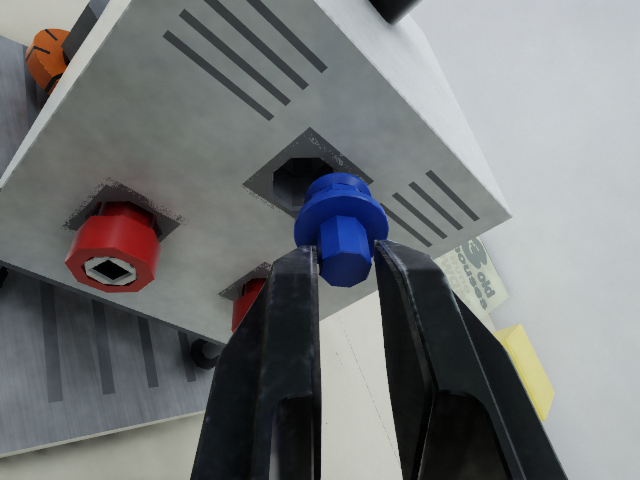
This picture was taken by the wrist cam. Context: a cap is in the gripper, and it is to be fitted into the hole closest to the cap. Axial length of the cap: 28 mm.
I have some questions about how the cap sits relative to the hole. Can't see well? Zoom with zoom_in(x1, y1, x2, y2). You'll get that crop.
zoom_in(220, 90, 470, 340)
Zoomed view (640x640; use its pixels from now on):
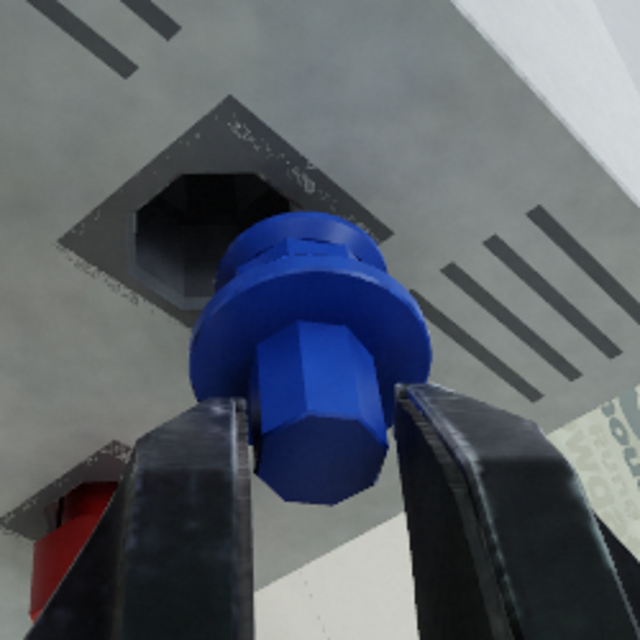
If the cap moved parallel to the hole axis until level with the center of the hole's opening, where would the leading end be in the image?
(290, 209)
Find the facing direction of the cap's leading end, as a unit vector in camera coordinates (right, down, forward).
[-0.04, -0.65, 0.76]
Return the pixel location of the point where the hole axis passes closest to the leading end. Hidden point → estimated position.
(222, 307)
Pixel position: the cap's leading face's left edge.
(218, 282)
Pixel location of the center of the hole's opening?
(217, 242)
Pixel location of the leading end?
(299, 275)
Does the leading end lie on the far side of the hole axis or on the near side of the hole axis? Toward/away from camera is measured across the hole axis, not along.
Near side
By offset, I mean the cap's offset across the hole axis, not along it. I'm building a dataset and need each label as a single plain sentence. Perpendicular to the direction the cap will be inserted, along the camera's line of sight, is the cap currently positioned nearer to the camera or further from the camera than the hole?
It is positioned nearer to the camera.
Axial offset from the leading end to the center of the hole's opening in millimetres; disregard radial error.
10.4 mm
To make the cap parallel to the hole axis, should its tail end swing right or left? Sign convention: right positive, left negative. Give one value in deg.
1
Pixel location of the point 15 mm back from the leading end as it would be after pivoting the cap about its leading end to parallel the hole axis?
(314, 383)
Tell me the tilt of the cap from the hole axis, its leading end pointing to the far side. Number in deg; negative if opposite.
9
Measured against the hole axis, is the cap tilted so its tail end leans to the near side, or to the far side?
Near side
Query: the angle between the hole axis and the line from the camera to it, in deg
42°
